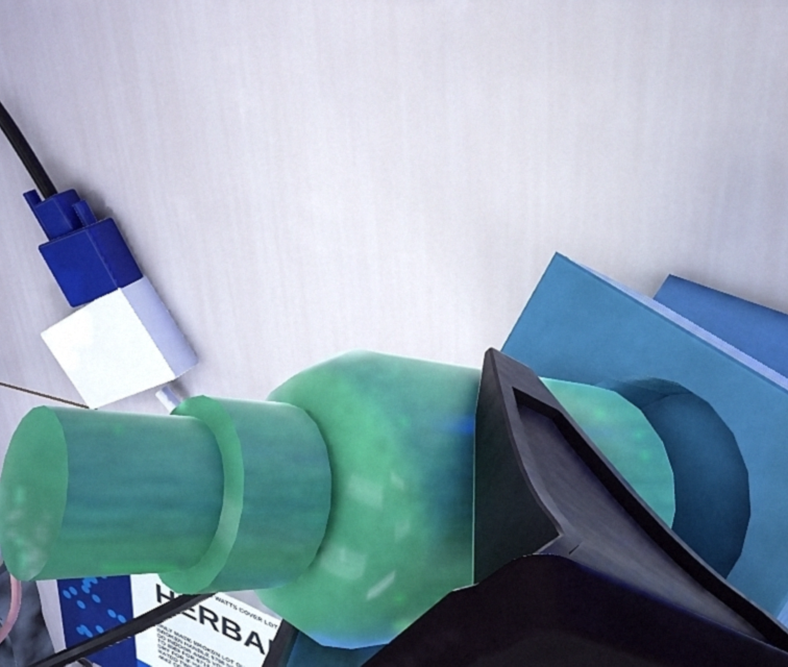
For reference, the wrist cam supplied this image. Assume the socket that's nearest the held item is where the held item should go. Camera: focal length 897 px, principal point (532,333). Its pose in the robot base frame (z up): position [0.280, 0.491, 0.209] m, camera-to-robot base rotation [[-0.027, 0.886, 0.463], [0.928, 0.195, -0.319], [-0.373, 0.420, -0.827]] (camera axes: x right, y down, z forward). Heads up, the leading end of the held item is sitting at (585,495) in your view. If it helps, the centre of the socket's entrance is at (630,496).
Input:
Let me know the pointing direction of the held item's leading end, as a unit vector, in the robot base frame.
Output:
[0.45, 0.40, -0.80]
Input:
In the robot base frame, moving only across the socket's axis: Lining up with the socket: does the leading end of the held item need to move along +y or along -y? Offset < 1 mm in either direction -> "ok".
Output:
+y
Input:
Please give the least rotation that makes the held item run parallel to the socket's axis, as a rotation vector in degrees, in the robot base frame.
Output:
[-7, -3, -5]
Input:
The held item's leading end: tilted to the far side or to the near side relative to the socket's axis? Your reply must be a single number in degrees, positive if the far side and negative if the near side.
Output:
-9
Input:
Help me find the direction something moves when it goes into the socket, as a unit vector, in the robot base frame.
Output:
[0.52, 0.26, -0.81]
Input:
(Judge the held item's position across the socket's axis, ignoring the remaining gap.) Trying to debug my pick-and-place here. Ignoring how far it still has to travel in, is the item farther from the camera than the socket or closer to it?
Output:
Farther
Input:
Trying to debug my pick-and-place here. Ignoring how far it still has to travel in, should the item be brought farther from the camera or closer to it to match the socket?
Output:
Closer
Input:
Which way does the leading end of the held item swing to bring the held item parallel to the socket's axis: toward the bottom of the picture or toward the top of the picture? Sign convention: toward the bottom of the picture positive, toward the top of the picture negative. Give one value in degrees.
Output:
1
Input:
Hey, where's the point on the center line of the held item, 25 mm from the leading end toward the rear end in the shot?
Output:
(507,495)
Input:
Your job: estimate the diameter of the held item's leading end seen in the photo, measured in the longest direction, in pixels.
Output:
218 px
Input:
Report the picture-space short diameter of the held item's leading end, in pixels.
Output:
170 px
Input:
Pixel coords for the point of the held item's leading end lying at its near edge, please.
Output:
(678,500)
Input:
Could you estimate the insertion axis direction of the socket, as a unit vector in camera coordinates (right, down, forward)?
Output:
[0.53, 0.17, 0.83]
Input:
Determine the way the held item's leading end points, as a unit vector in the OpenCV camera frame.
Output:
[0.65, 0.14, 0.74]
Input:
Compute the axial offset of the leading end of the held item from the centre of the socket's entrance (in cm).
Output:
0.61 cm
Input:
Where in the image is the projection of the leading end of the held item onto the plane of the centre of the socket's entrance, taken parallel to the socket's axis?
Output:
(598,496)
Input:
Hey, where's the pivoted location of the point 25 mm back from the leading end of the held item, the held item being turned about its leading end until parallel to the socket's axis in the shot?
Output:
(523,493)
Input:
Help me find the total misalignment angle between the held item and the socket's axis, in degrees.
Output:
9°
